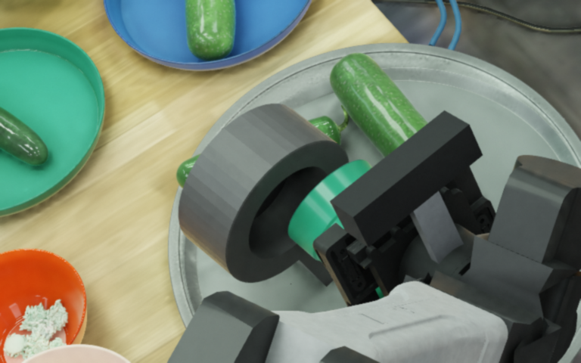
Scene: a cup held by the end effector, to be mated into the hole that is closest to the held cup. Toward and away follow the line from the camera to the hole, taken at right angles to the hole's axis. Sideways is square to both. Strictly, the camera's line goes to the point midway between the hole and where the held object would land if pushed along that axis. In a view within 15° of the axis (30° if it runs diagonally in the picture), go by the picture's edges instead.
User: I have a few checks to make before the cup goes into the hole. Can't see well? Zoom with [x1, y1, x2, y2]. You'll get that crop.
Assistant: [130, 50, 380, 300]
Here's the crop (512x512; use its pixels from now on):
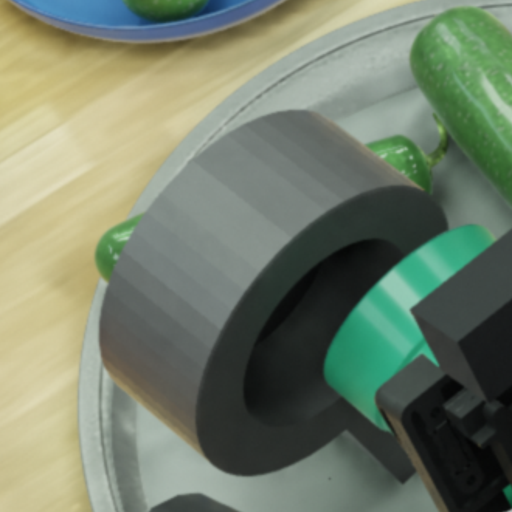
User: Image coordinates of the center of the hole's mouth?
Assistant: [327, 333]
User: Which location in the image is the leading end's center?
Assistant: [407, 305]
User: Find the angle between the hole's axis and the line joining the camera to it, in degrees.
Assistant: 60.5
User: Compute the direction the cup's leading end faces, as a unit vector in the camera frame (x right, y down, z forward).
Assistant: [-0.65, -0.67, 0.36]
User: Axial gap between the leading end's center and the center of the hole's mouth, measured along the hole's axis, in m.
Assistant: 0.013 m
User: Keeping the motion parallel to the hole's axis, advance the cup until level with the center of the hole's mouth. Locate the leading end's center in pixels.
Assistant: [379, 284]
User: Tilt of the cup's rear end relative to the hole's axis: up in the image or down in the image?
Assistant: Down
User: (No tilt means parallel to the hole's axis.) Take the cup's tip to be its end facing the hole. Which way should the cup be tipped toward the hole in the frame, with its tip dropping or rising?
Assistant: dropping
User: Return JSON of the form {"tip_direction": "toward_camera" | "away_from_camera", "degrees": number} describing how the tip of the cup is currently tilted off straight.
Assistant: {"tip_direction": "toward_camera", "degrees": 8.9}
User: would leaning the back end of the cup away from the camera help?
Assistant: no
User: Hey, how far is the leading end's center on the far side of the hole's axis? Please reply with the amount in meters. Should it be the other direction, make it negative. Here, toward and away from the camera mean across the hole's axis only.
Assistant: 0.007
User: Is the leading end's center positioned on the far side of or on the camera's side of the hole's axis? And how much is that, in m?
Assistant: 0.007 m to the far side
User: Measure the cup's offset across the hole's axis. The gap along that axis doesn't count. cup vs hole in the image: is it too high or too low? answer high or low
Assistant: high
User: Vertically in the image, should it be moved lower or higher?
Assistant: Lower
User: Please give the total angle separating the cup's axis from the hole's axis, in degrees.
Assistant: 11.5
